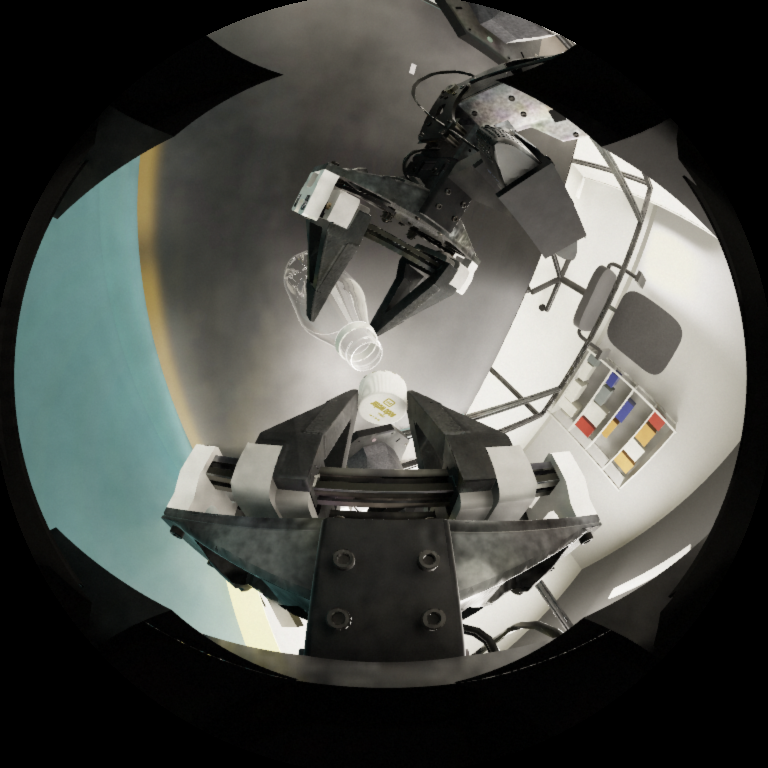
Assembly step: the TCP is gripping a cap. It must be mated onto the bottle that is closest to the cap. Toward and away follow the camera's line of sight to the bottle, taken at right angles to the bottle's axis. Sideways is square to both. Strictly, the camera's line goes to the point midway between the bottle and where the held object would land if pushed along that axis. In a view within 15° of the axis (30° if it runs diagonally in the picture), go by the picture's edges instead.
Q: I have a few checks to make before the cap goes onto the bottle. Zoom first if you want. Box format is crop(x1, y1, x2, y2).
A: crop(310, 290, 430, 410)
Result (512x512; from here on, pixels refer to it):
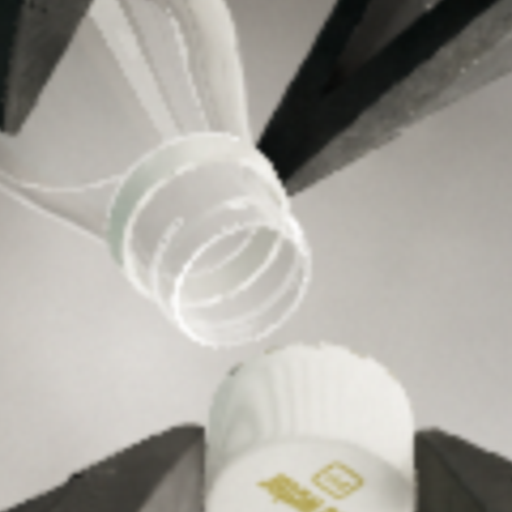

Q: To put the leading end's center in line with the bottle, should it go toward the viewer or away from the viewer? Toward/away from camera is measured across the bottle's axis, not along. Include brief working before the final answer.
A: Leading end at [310, 420], bottle at [243, 286]
Gap along the axis ≈ 24.8 mm
Pushed straight on, it lands at [245, 323]
Its miss has a component of 31.9 px away from the viewer
Scale that way ≈ 4.48 px/mm
Offset = 31.9 / 4.48 = 7.1 mm
Answer: toward

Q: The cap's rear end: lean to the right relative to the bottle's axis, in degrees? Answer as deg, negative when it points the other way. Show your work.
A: Leading end at [310, 420]
10 mm back along its center line: [309, 468]
If it were straight, that would be at [340, 464]
The difference has a component of 27.3 px to the left
At about 6.97 px/mm, that's 27.3 / 6.97 = 3.9 mm
Its rear end leans asin(3.9 / 10) = 23° that way, so its leading end points to the right
Answer: -23

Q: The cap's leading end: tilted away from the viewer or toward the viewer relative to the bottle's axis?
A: away
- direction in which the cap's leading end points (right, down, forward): [0.00, -0.68, 0.73]
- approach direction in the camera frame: [-0.43, -0.63, 0.65]
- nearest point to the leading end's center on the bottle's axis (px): [310, 381]
